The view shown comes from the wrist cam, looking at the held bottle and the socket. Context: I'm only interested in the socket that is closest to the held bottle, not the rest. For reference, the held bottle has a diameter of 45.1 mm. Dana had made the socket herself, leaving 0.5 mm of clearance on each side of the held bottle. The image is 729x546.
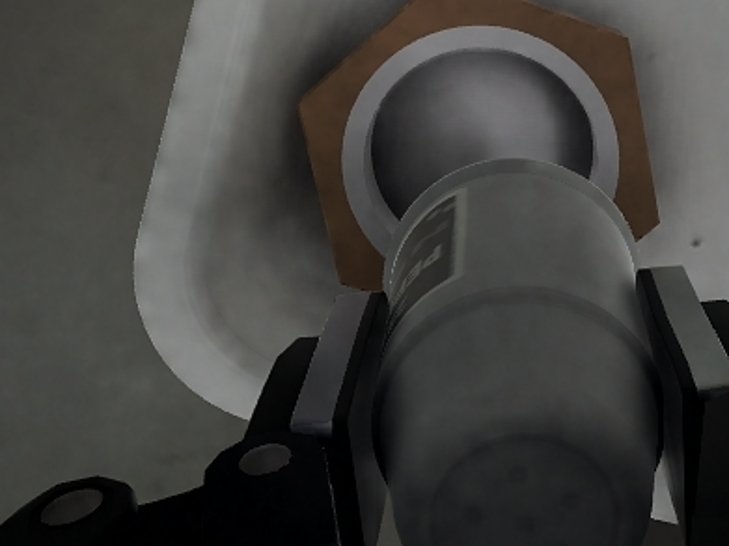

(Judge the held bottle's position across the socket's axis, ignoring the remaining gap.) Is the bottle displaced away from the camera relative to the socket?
Yes
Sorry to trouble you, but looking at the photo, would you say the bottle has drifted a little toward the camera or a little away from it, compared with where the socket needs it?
away
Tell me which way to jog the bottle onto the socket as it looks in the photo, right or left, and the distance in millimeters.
Left, 6.8 millimeters
